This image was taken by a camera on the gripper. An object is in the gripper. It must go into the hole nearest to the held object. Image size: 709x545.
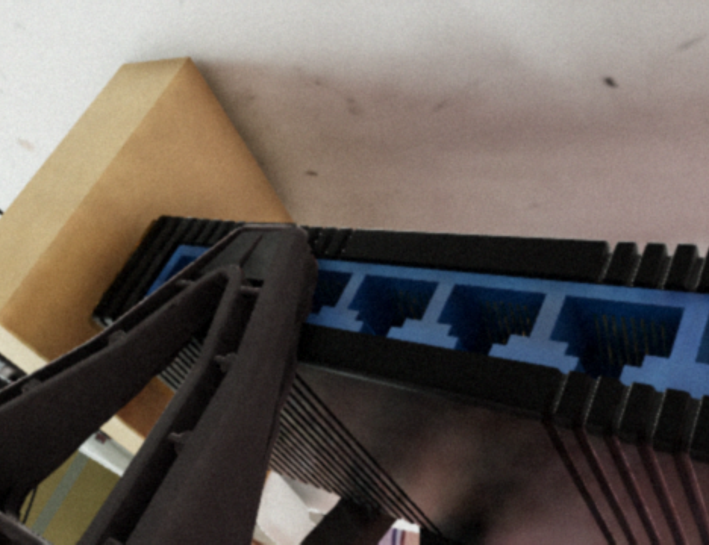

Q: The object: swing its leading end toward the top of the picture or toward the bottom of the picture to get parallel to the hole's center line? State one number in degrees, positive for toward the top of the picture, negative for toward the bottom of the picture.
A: 0
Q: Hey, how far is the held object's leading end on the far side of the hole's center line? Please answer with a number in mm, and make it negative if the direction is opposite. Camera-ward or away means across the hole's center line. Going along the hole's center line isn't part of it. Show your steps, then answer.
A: Leading end at (212, 352), hole at (199, 350)
Gap along the axis ≈ 9.2 mm
Pushed straight in, it lands at (184, 344)
Its miss has a component of 16.0 px to the near side
Scale that way ≈ 2.78 px/mm
Offset = 16.0 / 2.78 = 5.8 mm
Final answer: -5.8
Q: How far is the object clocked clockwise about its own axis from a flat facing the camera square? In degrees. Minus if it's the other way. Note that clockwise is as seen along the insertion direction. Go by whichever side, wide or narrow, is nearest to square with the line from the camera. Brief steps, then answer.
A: Across its leading end, its midline runs from (182, 401) to (241, 305)
Square to the camera, that would run from (198, 409) to (227, 295)
So it's rolled about 23° clockwise
Final answer: 23
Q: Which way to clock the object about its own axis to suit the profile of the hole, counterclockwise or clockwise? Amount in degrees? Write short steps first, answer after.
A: Across its leading end, its midline runs from (182, 401) to (241, 305)
Matched to the hole, that would run from (182, 401) to (241, 305)
So it's rolled about 0°
Final answer: 0°
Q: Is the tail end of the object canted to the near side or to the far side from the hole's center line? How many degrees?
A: Near side, 6°
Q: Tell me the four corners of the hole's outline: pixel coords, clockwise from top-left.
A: (154, 216), (283, 371), (237, 460), (84, 320)
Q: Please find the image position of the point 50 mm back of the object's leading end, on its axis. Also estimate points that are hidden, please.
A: (396, 398)
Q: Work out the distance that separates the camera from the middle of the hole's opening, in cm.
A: 17.2 cm
